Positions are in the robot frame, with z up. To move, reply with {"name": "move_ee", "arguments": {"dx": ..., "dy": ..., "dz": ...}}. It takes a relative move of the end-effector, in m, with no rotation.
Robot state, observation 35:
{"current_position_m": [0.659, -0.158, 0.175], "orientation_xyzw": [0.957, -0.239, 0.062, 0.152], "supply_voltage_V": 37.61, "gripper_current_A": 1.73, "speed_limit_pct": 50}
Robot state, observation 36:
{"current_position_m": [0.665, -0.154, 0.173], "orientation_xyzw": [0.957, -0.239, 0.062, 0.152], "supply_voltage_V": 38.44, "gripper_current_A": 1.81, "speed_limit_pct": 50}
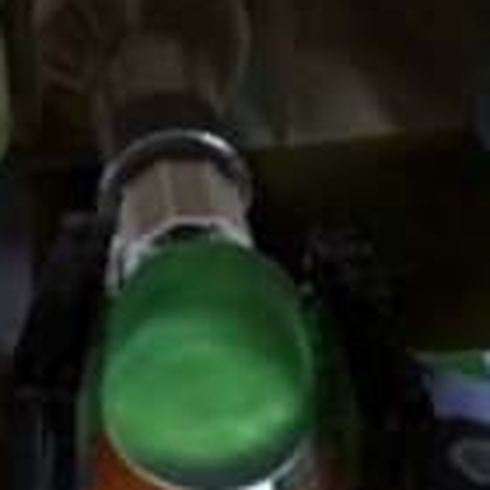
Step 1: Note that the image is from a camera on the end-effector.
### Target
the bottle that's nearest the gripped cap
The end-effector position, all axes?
[0.665, -0.154, 0.173]
